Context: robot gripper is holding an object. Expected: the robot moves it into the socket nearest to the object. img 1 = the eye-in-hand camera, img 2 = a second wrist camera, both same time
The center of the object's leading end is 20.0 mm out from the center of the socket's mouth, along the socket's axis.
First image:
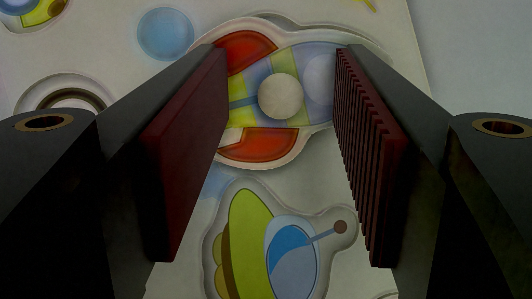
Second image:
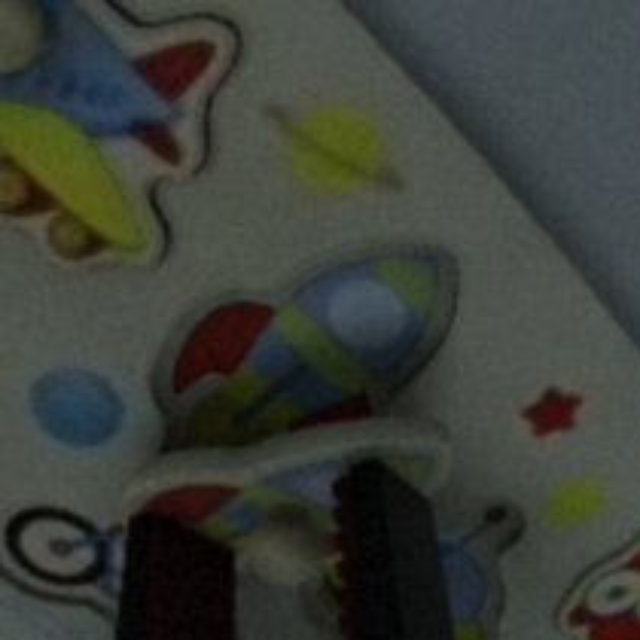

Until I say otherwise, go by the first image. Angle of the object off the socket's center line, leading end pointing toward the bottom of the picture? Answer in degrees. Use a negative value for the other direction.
-22
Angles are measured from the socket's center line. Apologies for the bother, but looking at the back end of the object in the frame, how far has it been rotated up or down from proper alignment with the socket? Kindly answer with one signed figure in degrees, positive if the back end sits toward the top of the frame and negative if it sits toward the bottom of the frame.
-22°
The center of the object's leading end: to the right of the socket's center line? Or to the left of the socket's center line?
left
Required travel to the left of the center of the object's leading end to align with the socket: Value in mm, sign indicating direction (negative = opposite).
-9.1
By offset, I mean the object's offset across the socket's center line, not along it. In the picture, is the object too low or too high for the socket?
It's too low in the picture.
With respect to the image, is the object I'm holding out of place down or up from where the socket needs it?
down
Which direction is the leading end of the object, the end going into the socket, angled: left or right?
right
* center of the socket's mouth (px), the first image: (287, 77)
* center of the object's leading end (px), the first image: (271, 91)
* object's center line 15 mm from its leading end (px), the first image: (269, 103)
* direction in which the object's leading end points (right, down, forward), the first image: [0.05, -0.35, 0.94]
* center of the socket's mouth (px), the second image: (299, 378)
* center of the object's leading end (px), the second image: (274, 496)
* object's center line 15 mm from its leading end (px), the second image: (273, 576)
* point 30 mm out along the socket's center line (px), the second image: (297, 480)
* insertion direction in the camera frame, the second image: [0.02, -0.44, 0.90]
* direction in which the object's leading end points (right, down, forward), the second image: [0.00, -0.78, 0.63]
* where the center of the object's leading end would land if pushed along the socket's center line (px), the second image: (278, 429)
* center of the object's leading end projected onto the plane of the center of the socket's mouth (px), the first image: (262, 100)
